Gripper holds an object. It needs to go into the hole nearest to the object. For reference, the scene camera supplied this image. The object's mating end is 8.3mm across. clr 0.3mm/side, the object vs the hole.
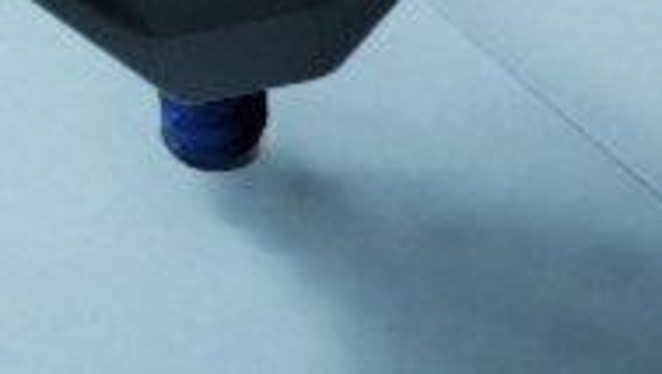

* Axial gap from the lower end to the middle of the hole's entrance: 6.6 mm
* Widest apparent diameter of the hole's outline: 110 px
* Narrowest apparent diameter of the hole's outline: 86 px
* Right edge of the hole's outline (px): (273, 123)
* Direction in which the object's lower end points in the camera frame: [-0.05, 0.53, 0.85]
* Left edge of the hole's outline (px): (162, 128)

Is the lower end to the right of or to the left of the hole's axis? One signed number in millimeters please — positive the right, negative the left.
-0.2
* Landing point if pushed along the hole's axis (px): (217, 166)
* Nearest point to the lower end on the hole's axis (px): (216, 75)
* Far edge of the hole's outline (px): (216, 82)
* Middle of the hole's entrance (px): (218, 125)

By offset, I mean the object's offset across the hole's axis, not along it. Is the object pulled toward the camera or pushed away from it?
pulled

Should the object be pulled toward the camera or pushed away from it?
pushed

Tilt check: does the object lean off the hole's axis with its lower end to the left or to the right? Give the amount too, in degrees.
Right, 1 degree

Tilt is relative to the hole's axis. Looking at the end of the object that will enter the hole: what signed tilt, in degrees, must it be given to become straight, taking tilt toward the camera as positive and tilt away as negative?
7°

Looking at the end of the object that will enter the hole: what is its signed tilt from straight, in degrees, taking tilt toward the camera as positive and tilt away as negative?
-7°
